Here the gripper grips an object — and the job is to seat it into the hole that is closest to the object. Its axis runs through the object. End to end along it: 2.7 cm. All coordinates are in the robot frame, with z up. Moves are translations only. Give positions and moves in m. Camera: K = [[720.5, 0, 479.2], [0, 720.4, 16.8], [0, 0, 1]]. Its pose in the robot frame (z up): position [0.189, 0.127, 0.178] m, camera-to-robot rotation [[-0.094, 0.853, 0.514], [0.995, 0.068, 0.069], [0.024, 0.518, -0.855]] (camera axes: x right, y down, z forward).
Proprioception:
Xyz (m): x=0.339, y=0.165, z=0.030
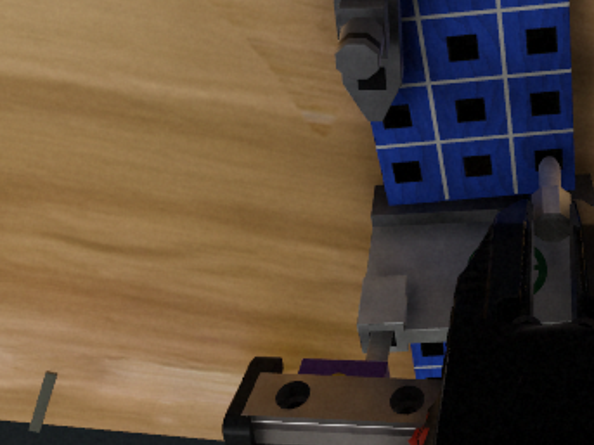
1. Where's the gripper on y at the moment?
0.165

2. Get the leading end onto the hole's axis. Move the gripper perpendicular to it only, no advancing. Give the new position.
x=0.341, y=0.166, z=0.030
